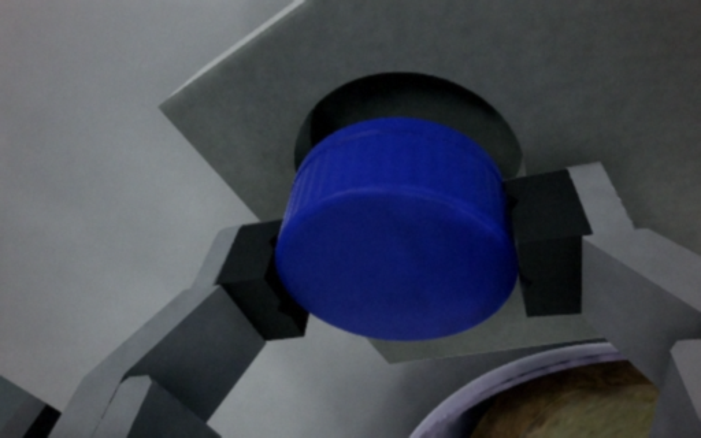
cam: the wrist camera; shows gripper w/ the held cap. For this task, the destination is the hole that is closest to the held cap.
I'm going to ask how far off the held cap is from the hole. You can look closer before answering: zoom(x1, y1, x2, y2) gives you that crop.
zoom(220, 20, 600, 400)
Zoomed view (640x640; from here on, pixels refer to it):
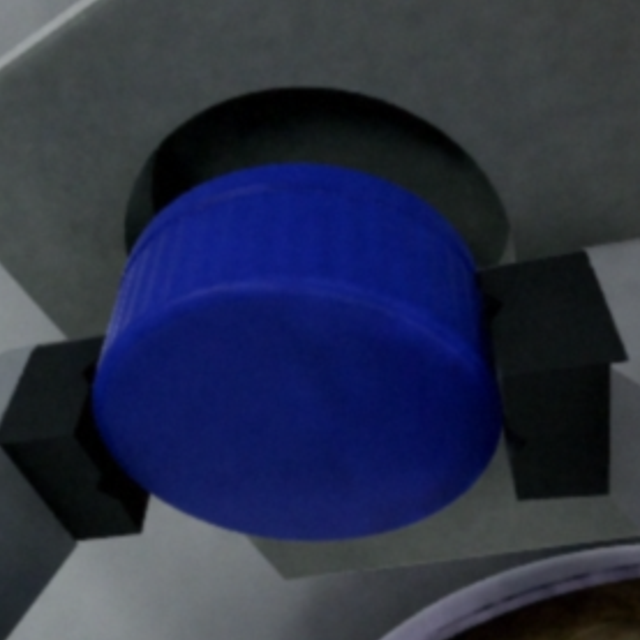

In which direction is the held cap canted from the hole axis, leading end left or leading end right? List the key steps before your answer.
Leading end at (297, 316)
10 mm back along its center line: (292, 380)
If it were straight, that would be at (281, 376)
The difference has a component of 11.6 px right
At about 9.57 px/mm, that's 11.6 / 9.57 = 1.2 mm
Its tail end leans asin(1.2 / 10) = 7° that way, so its leading end points left
=> Left

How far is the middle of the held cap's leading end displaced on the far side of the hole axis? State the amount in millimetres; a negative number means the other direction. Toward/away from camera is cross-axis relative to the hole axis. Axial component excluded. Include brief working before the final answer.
Leading end at (297, 316), hole at (307, 272)
Gap along the axis ≈ 4.8 mm
Pushed straight in, it lands at (304, 291)
Its miss has a component of 18.9 px farther from the camera
Scale that way ≈ 6.7 px/mm
Offset = 18.9 / 6.7 = 2.8 mm
=> 2.8

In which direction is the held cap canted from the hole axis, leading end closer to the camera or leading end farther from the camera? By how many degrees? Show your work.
Leading end at (297, 316)
10 mm back along its center line: (292, 380)
If it were straight, that would be at (281, 376)
The difference has a component of 0.8 px farther from the camera
At about 6.66 px/mm, that's 0.8 / 6.66 = 0.1 mm
Its tail end leans asin(0.1 / 10) = 1° that way, so its leading end points closer to the camera
=> Closer, 1°
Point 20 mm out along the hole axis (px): (275, 393)
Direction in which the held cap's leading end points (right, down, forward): [0.13, -0.69, 0.72]
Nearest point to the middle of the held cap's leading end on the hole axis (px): (301, 297)
